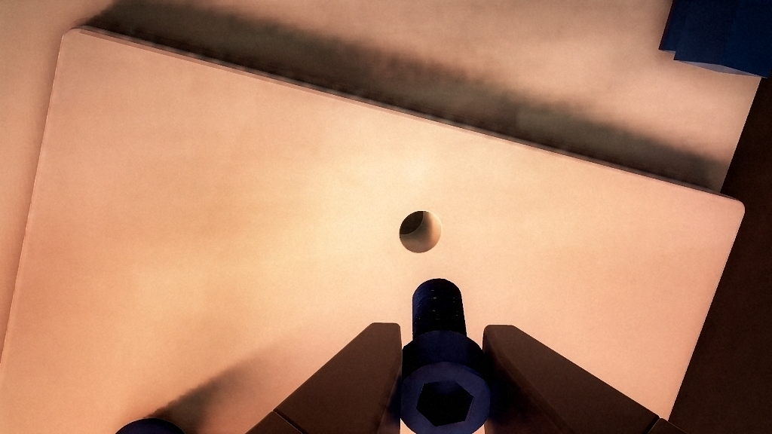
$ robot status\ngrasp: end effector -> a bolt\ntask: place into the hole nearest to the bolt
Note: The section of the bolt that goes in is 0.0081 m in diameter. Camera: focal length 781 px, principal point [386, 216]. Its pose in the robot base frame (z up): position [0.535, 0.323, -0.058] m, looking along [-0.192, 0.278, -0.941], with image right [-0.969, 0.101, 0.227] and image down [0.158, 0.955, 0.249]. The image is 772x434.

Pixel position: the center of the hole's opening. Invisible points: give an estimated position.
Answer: [420, 232]
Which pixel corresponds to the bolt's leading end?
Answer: [436, 298]
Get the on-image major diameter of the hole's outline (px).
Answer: 43 px
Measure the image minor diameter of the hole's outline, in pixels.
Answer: 40 px
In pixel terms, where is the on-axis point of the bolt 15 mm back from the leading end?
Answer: [440, 347]
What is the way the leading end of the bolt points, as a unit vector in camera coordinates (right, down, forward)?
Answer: [0.03, -0.38, 0.92]
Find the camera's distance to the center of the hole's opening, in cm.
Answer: 16.3 cm
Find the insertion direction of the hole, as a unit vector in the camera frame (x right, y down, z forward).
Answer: [-0.23, -0.25, 0.94]
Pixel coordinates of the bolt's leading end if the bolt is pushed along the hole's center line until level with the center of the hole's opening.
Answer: [385, 237]
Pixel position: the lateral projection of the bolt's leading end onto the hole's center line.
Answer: [480, 291]
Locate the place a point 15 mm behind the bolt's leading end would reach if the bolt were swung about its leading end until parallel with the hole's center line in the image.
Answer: [466, 334]
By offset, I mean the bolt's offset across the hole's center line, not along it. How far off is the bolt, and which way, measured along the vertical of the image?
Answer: 0.6 mm toward the bottom
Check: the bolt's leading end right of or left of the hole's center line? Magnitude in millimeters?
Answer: left, 7.5 mm
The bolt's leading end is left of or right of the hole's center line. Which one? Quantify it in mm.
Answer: left, 7.5 mm
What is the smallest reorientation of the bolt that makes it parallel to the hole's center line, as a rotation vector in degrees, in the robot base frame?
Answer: [6, -15, 0]
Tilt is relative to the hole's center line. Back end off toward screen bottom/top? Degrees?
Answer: Toward screen bottom, 7°
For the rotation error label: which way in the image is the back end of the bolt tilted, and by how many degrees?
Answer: Left, 15°
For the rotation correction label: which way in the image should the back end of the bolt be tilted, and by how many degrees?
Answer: Right, 15°
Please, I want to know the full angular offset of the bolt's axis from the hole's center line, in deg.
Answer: 16°
